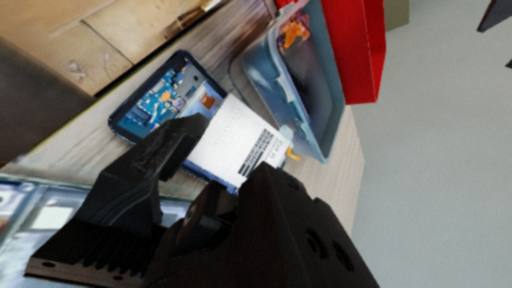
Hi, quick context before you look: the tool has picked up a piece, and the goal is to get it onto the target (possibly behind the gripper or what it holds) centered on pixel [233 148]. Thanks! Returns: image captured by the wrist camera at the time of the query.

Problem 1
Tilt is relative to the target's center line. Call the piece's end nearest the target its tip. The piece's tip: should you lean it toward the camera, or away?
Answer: toward
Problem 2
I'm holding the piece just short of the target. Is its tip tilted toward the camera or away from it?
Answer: Away from the camera.
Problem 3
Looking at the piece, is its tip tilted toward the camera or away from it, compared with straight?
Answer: away
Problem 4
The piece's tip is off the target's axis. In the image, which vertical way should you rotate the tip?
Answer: Down
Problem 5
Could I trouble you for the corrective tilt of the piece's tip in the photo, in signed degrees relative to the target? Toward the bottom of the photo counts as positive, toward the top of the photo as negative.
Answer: +3°
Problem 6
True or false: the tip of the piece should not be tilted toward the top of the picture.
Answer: True
